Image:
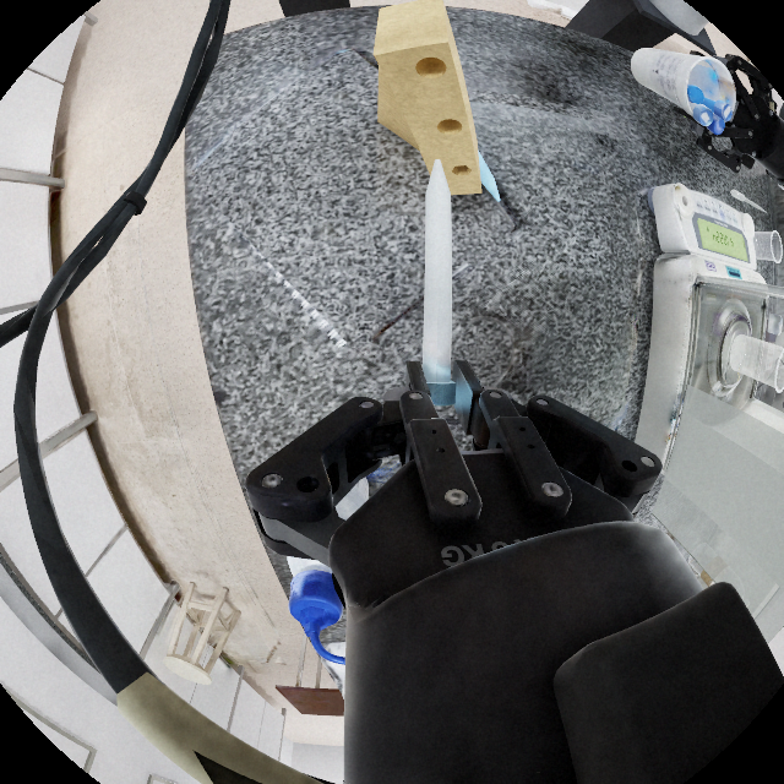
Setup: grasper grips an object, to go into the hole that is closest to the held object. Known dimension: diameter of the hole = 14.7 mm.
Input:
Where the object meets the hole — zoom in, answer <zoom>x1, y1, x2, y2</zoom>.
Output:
<zoom>380, 60, 540, 220</zoom>
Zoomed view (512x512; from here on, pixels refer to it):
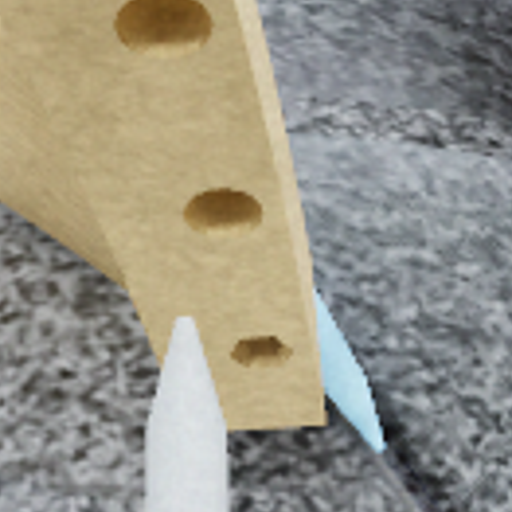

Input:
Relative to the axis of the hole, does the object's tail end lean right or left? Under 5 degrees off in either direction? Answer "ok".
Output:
ok

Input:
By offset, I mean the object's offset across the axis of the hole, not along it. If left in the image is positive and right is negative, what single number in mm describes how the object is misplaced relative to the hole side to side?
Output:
+7.8 mm

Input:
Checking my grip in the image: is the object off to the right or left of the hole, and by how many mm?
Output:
Left, 7.8 mm

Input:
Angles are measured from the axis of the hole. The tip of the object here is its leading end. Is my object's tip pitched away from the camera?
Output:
No.

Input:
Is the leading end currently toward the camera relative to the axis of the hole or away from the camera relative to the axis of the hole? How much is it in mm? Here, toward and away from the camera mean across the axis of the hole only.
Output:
Toward, 2.4 mm

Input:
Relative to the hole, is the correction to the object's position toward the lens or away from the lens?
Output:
Away from the lens

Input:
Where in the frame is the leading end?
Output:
(184, 320)

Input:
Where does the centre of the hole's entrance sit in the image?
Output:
(223, 214)

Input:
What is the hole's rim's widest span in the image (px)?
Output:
81 px

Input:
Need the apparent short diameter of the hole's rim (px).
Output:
50 px

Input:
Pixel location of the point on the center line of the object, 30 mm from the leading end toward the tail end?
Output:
(187, 469)

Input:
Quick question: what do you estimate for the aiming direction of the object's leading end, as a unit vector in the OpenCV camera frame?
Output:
[0.02, -0.99, -0.14]

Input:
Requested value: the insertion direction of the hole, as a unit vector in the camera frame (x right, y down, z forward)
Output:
[0.03, -1.00, -0.03]

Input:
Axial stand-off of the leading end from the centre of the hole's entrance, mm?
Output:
29.4 mm

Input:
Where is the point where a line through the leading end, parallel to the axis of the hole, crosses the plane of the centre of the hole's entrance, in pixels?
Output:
(180, 206)
